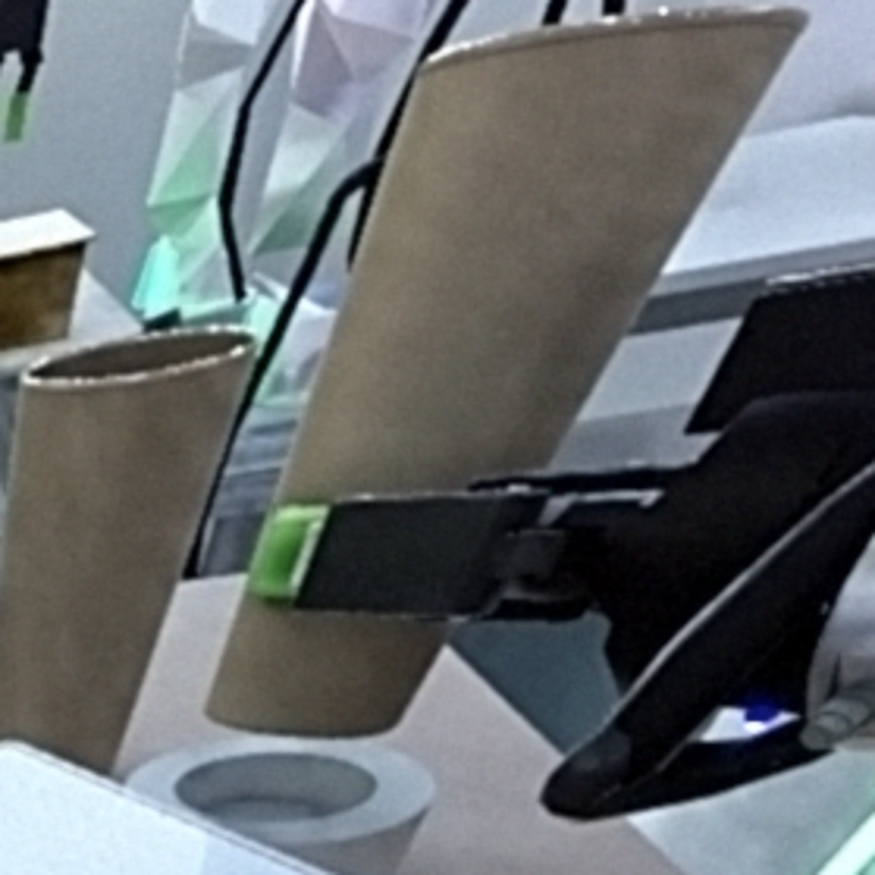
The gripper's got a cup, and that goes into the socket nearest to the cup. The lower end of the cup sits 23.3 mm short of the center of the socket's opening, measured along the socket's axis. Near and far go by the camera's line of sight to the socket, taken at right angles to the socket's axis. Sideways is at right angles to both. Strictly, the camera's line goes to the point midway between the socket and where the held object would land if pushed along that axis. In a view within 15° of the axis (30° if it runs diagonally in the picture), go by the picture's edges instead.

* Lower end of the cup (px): (295, 722)
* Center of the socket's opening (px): (272, 785)
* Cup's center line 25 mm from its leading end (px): (331, 641)
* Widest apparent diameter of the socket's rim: 203 px
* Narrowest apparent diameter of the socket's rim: 70 px
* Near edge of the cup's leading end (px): (289, 739)
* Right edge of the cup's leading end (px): (394, 729)
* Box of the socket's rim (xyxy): [173, 752, 377, 822]
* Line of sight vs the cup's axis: 81 degrees
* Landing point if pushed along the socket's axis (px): (269, 788)
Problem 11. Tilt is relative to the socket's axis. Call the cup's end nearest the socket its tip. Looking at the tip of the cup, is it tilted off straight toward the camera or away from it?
Toward
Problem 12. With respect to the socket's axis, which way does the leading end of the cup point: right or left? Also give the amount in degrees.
4 degrees left
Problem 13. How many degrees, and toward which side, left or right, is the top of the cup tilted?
4 degrees, right
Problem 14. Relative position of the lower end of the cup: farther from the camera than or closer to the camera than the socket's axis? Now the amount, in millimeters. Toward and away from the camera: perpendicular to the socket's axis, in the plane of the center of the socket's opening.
Unclear from this view: probably between 13.0 mm closer and 1.0 mm closer. A closer look or another angle would help.
